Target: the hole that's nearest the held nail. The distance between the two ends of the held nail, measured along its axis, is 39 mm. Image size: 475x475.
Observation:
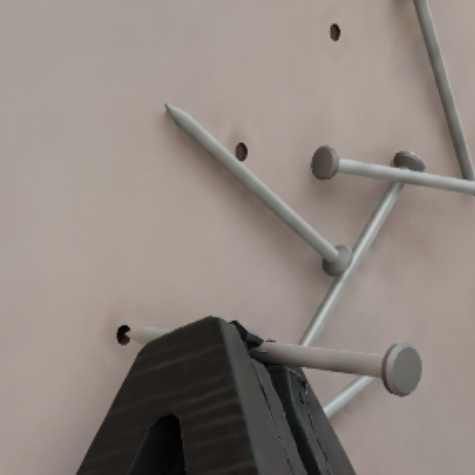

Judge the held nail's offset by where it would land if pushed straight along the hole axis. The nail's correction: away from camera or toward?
Away from the camera.
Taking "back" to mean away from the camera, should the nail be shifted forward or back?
back
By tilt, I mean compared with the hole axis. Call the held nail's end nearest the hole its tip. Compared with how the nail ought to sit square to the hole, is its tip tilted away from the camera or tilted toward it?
Away from the camera
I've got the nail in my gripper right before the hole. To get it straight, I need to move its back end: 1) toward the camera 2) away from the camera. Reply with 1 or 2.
2
